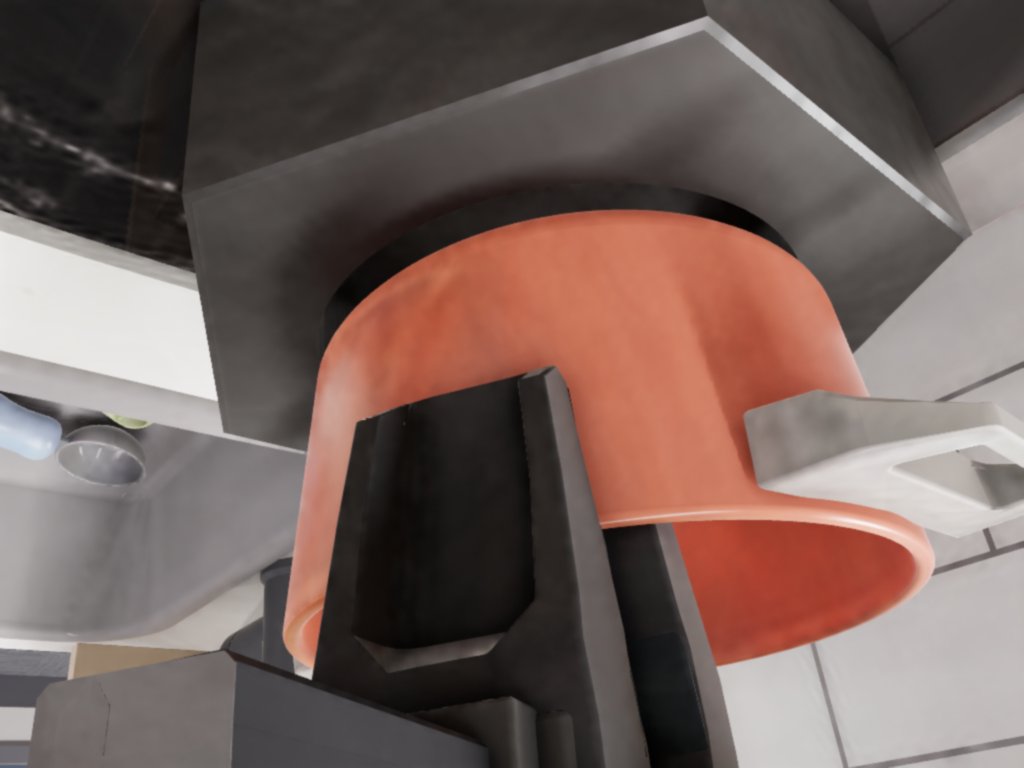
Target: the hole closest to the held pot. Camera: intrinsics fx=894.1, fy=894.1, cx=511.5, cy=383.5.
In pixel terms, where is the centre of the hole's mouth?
(560, 346)
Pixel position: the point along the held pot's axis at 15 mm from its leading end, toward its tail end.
(583, 443)
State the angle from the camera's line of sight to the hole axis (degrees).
59°
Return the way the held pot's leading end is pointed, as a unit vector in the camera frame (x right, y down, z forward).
[-0.09, -0.87, 0.48]
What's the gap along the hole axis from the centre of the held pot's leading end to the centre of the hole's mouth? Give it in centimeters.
0.86 cm
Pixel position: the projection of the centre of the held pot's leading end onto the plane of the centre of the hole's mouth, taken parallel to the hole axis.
(564, 314)
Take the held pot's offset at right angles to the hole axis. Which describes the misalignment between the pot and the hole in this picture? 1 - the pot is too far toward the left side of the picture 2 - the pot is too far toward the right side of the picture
2
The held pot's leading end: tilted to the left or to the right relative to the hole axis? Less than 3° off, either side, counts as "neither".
neither
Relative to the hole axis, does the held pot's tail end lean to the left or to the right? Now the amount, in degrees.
left, 1°
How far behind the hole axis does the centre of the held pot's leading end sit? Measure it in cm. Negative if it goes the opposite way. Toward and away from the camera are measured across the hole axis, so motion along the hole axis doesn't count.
-1.01
